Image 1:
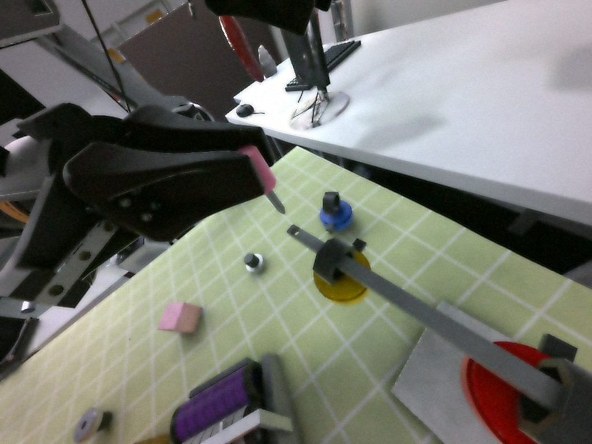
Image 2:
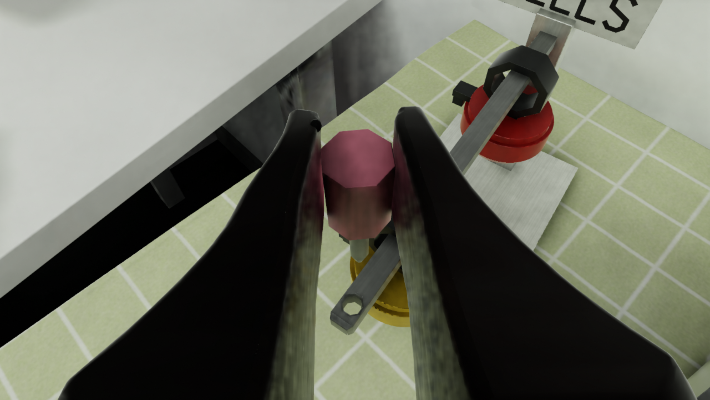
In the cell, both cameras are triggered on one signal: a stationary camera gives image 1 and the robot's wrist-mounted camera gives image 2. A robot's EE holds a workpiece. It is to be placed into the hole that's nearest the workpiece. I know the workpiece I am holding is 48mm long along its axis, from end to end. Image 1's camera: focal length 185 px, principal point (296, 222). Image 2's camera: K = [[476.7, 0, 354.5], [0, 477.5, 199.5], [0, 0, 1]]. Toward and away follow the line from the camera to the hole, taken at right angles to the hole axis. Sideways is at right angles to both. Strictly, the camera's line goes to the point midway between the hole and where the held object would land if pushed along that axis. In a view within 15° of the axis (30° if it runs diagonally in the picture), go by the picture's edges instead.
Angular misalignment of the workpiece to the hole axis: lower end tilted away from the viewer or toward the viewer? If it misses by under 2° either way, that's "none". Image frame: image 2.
none
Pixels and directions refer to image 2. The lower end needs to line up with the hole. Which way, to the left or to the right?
left
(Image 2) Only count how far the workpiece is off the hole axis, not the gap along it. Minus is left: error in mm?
2.8 mm
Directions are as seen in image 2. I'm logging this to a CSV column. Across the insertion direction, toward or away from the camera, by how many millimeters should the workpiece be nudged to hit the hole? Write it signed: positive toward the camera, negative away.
3.3
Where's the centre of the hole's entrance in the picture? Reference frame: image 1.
(295, 231)
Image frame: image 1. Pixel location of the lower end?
(284, 213)
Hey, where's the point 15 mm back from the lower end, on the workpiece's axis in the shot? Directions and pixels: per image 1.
(273, 199)
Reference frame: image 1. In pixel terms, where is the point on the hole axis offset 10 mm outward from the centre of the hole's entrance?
(290, 224)
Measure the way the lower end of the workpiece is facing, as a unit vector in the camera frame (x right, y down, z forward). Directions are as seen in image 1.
[0.39, 0.56, 0.73]
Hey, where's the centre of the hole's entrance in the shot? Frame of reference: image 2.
(352, 304)
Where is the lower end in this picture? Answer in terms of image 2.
(359, 259)
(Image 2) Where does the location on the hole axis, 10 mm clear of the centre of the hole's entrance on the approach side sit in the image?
(351, 292)
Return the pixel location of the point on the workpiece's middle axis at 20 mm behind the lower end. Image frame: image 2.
(358, 224)
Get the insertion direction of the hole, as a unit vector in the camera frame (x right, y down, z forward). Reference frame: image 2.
[0.02, 0.55, 0.83]
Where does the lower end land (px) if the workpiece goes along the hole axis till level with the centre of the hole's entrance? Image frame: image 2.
(360, 294)
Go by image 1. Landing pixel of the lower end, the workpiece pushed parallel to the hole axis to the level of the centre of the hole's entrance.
(298, 233)
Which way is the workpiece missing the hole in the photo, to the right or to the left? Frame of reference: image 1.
It's missing it to the right.
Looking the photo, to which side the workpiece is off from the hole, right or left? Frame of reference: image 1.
Right
